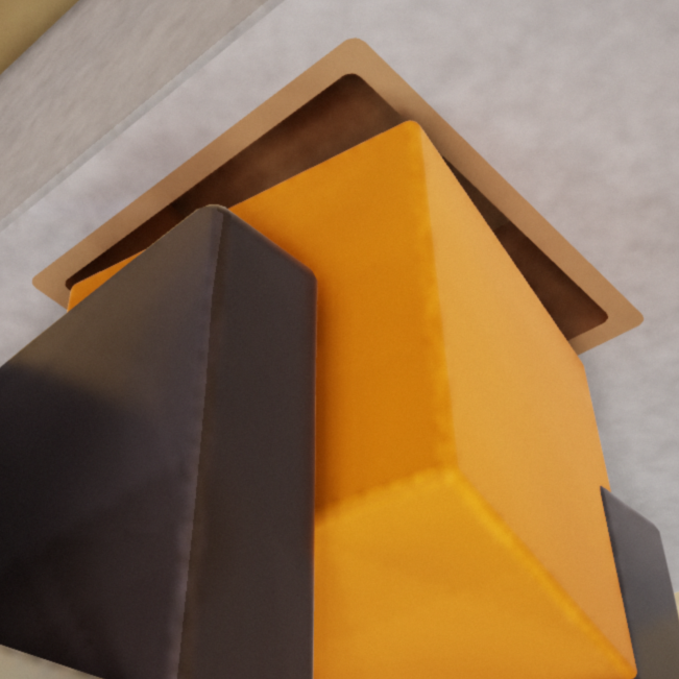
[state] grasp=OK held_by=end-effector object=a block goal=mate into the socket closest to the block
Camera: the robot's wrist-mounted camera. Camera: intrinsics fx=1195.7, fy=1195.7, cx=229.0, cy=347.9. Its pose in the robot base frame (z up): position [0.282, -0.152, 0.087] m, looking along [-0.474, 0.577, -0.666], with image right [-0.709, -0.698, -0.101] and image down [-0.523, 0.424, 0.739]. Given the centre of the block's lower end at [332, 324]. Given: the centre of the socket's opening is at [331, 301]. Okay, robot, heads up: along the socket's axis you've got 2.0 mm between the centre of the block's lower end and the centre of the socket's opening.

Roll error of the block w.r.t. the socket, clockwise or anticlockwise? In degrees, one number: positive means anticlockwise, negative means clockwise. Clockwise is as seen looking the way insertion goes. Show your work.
Across its leading end, its midline runs from [179, 388] to [508, 250]
Matched to the socket, that would run from [202, 406] to [487, 226]
So it's rolled about 11° clockwise
So: -11

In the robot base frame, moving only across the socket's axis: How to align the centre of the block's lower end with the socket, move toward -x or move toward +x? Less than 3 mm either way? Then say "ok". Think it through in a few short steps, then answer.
Move to the right ≈ -0.2 mm, along [-0.70, -0.72, 0.00]
Move away from the viewer ≈ -0.3 mm, along [-0.72, 0.70, 0.00]
x: -0.2 × -0.7 + -0.3 × -0.72 = 0.4 mm
So: ok

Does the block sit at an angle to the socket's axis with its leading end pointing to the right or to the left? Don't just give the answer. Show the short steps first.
Leading end at [332, 324]
20 mm back along its center line: [339, 574]
If it were straight, that would be at [318, 574]
The difference has a component of 21.8 px to the right
At about 17.29 px/mm, that's 21.8 / 17.29 = 1.3 mm
Its tail end leans asin(1.3 / 20) = 4° that way, so its leading end points to the left
So: left

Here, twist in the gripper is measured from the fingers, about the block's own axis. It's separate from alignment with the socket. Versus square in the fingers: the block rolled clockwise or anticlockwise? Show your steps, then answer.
Across its leading end, its midline runs from [179, 388] to [508, 250]
Square in the fingers, that would run from [206, 409] to [483, 223]
So it's rolled about 13° clockwise
So: clockwise

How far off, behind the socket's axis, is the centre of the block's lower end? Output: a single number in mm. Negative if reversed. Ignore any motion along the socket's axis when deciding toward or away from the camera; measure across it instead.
+0.3

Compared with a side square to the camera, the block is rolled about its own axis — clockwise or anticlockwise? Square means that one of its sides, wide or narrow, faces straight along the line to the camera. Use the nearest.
anticlockwise

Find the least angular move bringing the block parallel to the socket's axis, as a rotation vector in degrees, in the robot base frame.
[-3, 2, 0]

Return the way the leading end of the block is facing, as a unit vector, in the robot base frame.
[0.04, 0.05, -1.00]

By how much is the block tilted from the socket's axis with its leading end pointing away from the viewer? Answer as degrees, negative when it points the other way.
0
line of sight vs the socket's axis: 46°
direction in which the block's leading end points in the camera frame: [0.04, -0.74, 0.67]
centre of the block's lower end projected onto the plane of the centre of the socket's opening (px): [334, 303]
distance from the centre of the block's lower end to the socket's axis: 0.3 mm
